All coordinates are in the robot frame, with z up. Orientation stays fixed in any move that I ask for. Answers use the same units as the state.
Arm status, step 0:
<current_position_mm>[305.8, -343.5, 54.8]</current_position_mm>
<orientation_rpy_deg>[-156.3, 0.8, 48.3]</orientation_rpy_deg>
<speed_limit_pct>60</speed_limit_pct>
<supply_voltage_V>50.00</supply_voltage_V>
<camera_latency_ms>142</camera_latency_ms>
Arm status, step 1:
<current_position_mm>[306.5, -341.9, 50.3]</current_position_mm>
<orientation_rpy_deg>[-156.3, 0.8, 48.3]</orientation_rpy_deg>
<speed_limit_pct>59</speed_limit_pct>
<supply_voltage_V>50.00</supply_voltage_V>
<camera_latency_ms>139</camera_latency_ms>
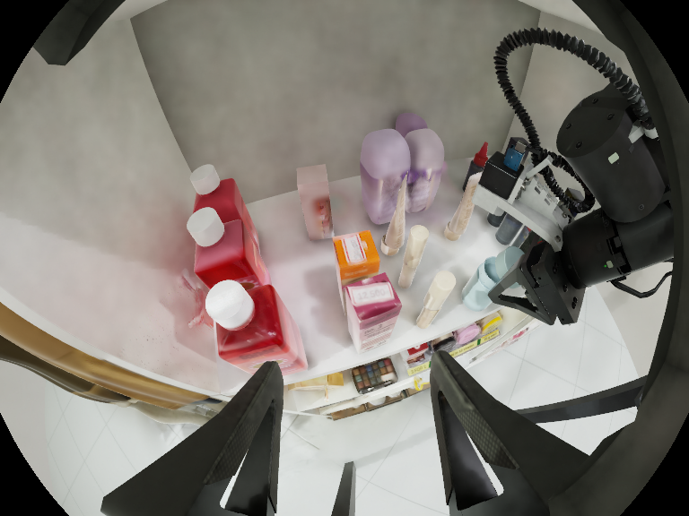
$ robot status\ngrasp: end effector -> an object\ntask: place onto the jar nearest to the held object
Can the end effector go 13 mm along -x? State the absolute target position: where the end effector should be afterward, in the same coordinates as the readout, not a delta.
[293.5, -341.9, 50.3]
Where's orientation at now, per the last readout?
[-156.3, 0.8, 48.3]
